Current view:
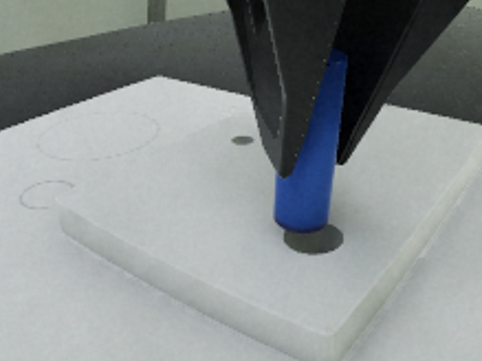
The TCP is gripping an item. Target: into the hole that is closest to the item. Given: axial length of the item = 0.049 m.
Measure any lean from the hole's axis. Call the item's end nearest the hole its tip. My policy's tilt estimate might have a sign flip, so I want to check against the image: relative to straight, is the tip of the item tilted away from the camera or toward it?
The tip is tilted away from the camera.
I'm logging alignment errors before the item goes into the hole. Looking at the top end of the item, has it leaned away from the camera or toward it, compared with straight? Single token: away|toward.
toward
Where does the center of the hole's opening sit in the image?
[313, 236]
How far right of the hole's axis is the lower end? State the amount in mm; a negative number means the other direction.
-3.6
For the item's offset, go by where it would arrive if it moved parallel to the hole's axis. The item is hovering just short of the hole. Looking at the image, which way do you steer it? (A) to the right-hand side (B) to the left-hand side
A
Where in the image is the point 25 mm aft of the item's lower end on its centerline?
[307, 141]
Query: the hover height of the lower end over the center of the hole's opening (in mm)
2.0 mm
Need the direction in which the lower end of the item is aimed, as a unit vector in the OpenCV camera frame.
[-0.10, 0.90, 0.42]
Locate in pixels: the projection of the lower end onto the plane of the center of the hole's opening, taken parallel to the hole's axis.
[300, 224]
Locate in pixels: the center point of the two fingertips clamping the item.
[301, 156]
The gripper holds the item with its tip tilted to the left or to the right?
The tip is tilted to the left.
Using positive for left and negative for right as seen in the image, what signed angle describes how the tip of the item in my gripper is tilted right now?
3°
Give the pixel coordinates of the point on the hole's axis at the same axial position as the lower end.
[313, 230]
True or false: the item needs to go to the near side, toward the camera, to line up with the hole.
True
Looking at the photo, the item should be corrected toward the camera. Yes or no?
Yes
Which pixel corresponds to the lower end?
[301, 218]
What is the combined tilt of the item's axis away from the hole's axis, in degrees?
5°
